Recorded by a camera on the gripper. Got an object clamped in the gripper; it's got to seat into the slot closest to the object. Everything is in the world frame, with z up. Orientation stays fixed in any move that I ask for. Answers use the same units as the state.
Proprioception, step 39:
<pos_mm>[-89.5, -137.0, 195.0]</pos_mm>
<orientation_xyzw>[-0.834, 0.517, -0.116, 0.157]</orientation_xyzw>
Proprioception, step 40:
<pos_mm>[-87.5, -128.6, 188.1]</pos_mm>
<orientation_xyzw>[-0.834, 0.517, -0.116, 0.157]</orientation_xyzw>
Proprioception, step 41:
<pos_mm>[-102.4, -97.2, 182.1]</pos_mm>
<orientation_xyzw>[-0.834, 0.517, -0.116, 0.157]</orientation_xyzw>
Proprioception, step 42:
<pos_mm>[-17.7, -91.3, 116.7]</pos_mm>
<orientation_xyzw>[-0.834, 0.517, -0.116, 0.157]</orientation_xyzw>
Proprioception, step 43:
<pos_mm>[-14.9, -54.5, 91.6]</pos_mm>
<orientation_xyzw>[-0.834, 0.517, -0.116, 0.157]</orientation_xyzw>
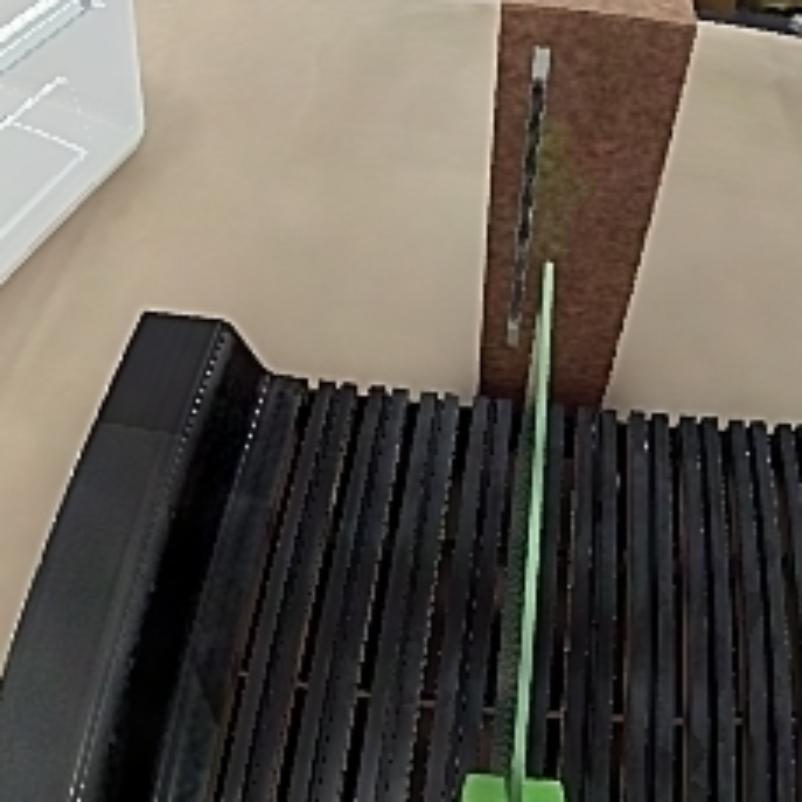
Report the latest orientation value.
[-0.834, 0.517, -0.116, 0.157]

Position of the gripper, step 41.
[-102.4, -97.2, 182.1]

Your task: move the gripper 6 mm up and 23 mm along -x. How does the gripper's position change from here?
[-23.0, 0.0, 6.0]
